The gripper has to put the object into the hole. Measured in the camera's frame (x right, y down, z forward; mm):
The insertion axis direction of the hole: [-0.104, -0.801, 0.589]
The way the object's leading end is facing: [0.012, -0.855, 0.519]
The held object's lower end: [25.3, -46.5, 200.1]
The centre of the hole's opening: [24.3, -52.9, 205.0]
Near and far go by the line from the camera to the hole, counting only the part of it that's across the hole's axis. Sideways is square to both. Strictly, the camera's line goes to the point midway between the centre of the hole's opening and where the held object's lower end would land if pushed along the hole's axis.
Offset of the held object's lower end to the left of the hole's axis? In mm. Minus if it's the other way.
-0.2
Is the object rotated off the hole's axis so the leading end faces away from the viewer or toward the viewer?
toward
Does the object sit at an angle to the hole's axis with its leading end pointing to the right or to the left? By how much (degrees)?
7.9° right
